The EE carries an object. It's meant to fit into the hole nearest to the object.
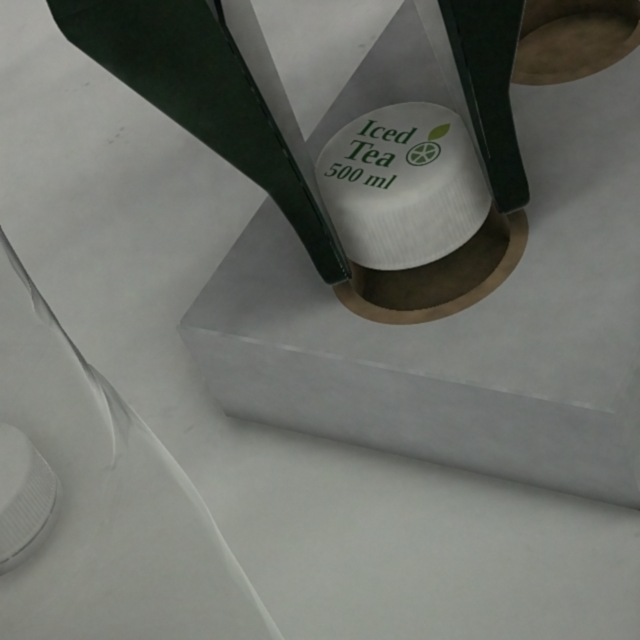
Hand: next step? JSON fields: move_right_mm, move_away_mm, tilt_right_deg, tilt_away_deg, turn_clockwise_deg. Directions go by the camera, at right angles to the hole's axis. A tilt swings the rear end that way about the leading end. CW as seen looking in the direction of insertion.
{"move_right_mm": 0.1, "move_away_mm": -7.9, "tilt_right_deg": -1, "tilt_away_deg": -1, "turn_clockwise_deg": 0}
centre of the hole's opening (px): (427, 248)
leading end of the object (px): (412, 212)
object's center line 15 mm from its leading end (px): (389, 152)
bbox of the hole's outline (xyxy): [346, 189, 510, 310]
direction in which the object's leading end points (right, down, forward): [0.32, 0.68, 0.66]
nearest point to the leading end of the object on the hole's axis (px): (423, 238)
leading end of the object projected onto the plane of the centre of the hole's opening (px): (416, 222)
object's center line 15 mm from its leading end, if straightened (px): (389, 153)
